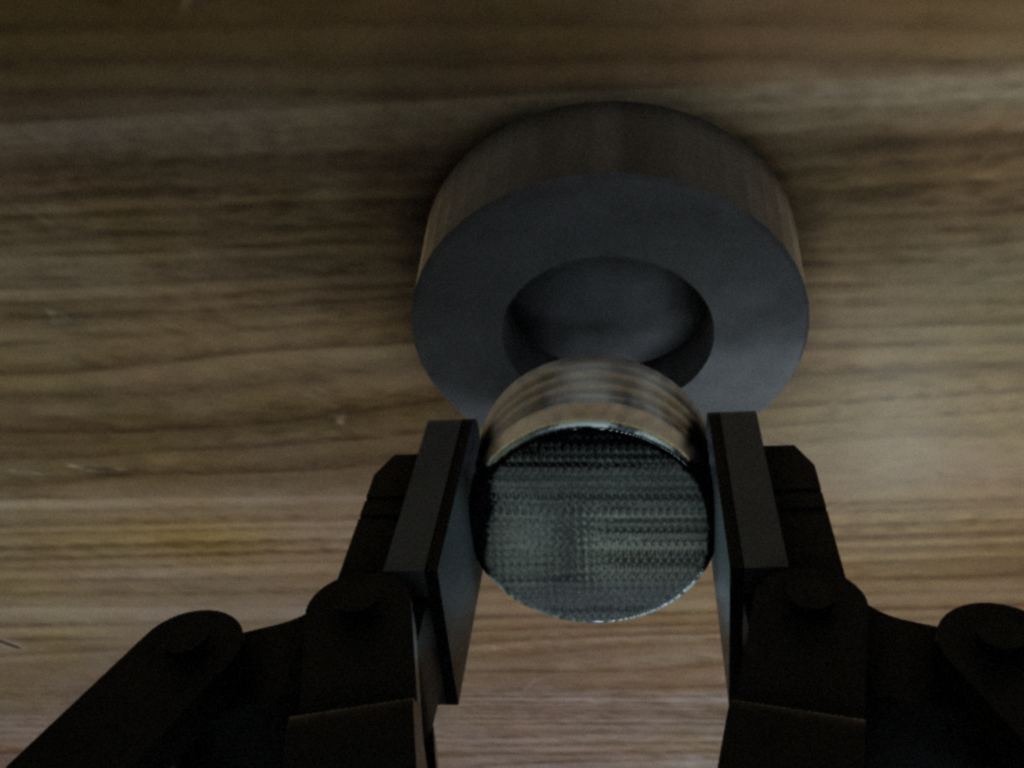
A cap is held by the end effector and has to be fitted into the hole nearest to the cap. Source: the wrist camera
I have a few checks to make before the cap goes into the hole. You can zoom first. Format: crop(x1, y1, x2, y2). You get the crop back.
crop(424, 150, 1024, 750)
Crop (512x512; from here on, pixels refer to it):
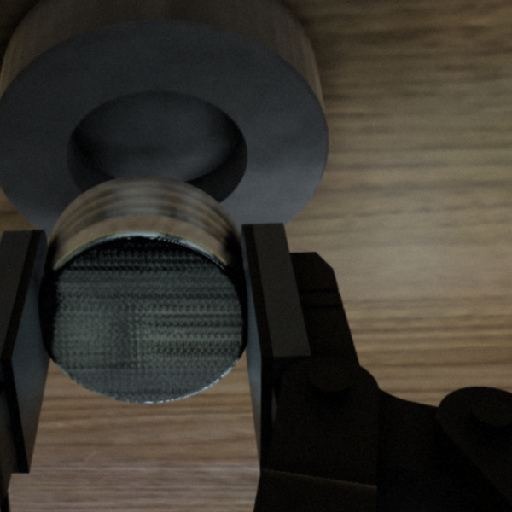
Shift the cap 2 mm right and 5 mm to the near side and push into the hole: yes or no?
No. That move goes the wrong way. Tilt the cap's rear end 16 degrees to the far side, pivoting on its leading end. Shift the cap 2 mm right and 5 mm to the far side. Then guide it straight in.
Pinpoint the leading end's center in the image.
[145, 261]
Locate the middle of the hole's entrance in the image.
[156, 160]
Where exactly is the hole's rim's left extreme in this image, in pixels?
[66, 159]
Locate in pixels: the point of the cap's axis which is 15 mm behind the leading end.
[143, 311]
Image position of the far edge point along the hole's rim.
[155, 221]
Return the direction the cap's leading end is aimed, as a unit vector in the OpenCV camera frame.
[0.09, -0.50, 0.86]
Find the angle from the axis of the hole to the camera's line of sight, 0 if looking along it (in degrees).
44 degrees
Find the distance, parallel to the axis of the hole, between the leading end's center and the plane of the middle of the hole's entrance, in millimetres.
31 mm
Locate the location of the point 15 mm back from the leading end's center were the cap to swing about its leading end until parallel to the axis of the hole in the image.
[144, 329]
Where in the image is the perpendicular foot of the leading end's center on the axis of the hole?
[155, 278]
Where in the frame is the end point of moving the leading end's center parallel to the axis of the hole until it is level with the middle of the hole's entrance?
[147, 142]
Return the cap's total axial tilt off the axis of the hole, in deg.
16 degrees
